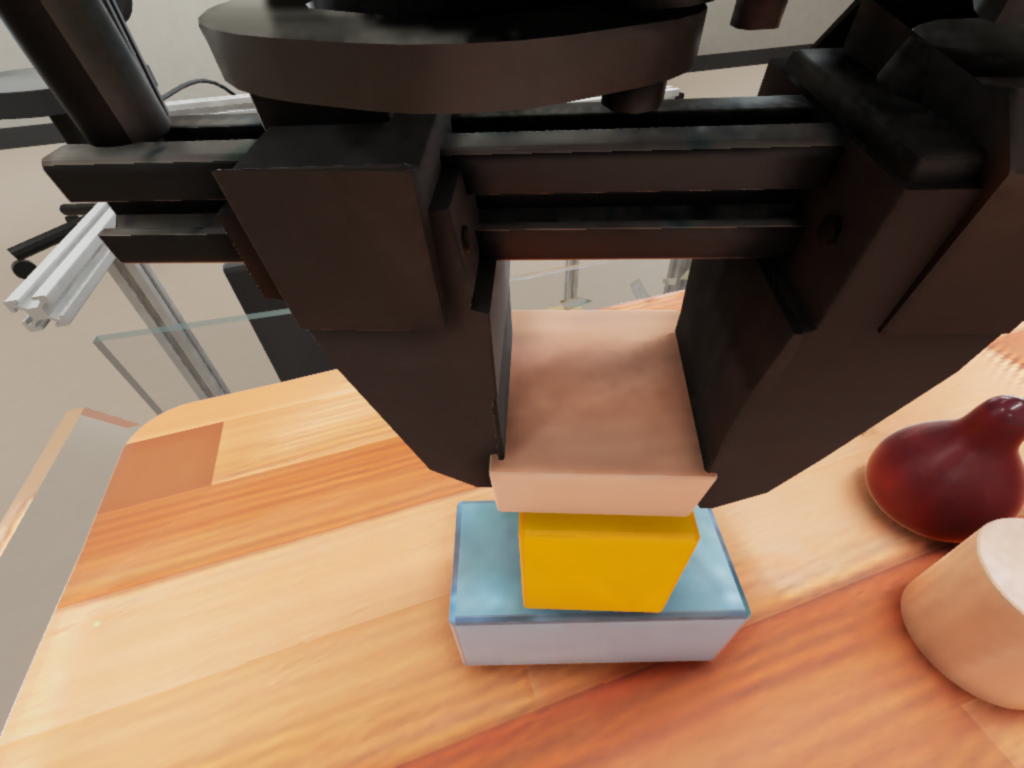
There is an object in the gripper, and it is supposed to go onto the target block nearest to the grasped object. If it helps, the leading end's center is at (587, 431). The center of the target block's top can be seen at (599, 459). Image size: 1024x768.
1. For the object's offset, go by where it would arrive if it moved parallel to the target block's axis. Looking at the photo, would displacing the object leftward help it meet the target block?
No
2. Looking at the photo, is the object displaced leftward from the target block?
Yes
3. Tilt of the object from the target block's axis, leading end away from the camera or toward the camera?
Away
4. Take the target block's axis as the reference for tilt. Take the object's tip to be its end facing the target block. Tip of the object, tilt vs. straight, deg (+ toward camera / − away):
-11°
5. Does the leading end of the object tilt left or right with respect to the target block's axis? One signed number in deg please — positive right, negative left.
-2
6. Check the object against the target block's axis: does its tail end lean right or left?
Right
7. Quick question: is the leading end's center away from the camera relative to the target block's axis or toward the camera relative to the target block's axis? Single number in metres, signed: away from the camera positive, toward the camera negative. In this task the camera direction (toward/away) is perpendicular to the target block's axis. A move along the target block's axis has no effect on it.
0.002
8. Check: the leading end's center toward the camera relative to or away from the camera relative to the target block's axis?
Away
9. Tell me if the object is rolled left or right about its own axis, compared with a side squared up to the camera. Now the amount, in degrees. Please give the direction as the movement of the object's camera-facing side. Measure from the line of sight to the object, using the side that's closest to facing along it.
Right, 11°
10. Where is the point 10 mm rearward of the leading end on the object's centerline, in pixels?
(592, 399)
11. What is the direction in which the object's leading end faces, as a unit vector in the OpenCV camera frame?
[0.05, 0.58, 0.81]
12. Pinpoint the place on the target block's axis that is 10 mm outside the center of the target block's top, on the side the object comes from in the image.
(605, 421)
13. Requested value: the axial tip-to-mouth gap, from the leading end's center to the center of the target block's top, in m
0.005 m
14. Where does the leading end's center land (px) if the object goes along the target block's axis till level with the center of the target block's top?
(585, 449)
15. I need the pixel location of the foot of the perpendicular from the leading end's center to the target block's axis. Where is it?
(602, 441)
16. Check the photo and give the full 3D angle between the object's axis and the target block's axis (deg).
11°
